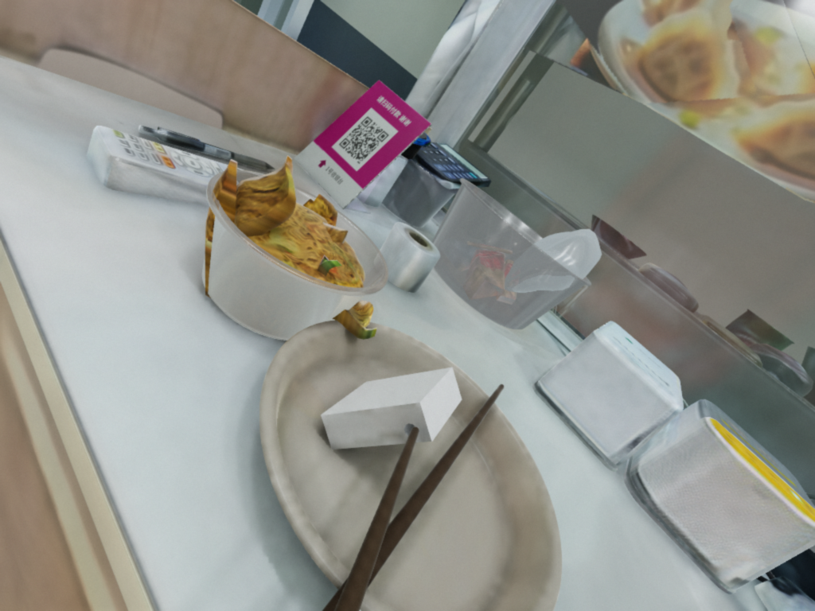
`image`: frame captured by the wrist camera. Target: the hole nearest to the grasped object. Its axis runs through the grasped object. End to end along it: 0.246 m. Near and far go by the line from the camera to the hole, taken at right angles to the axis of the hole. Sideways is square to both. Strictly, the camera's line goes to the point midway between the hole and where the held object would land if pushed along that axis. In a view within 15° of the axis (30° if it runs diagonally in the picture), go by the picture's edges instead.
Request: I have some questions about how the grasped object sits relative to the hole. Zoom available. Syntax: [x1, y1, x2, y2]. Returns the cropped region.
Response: [370, 370, 470, 470]
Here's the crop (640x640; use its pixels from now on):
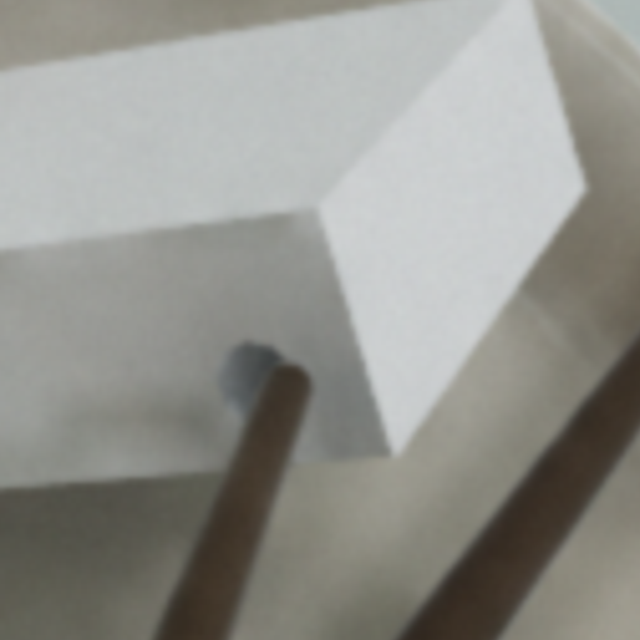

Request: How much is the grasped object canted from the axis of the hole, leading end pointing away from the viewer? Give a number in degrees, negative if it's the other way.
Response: 7

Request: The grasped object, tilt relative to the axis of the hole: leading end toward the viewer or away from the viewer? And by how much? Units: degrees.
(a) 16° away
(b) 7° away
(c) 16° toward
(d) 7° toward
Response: b

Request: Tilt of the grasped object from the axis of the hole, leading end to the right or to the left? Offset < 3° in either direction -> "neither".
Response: left

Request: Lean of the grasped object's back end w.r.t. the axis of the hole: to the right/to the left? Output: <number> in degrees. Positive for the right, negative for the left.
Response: 10

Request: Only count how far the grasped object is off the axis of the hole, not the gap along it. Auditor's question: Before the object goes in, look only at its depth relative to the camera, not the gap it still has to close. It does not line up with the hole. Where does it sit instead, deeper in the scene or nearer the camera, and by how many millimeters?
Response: Nearer the camera, 3.8 mm

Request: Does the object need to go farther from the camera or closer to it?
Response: Farther from the camera, by 3.8 mm.
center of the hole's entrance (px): [258, 385]
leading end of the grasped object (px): [292, 377]
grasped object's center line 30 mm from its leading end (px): [203, 612]
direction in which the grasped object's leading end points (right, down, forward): [0.21, -0.20, 0.96]
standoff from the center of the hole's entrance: 1.6 mm
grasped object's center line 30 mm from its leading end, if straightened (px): [111, 596]
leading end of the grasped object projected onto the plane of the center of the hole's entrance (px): [300, 367]
